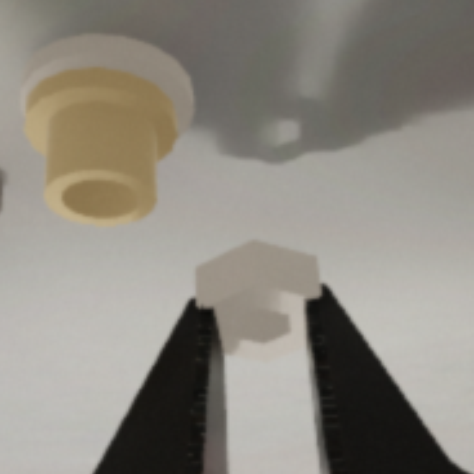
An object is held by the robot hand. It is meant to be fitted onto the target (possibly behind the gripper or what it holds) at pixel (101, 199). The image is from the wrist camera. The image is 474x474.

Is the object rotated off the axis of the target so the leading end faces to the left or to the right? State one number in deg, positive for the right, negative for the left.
1
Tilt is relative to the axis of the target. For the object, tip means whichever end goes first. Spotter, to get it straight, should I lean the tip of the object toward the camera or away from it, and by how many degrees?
Toward the camera, 12°
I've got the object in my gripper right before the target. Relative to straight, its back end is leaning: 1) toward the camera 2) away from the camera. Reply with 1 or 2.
1
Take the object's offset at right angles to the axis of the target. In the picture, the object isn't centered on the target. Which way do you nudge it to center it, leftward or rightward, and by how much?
Leftward, 14.3 mm
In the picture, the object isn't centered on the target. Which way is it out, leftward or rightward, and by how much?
Rightward, 14.3 mm
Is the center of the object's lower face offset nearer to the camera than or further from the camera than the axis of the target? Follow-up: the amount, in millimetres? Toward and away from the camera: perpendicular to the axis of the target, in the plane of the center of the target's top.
further, 5.1 mm
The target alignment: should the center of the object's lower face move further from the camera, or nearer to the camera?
nearer
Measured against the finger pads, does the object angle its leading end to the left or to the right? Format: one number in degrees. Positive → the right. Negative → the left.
0
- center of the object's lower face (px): x=258, y=282
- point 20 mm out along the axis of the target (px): x=98, y=414
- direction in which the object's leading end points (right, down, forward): [-0.07, -0.84, 0.54]
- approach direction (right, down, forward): [-0.06, -0.93, 0.35]
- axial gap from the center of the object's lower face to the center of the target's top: 6.2 mm
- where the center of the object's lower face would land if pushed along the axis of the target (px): x=255, y=225
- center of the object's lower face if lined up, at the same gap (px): x=100, y=261
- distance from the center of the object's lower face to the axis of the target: 15.2 mm
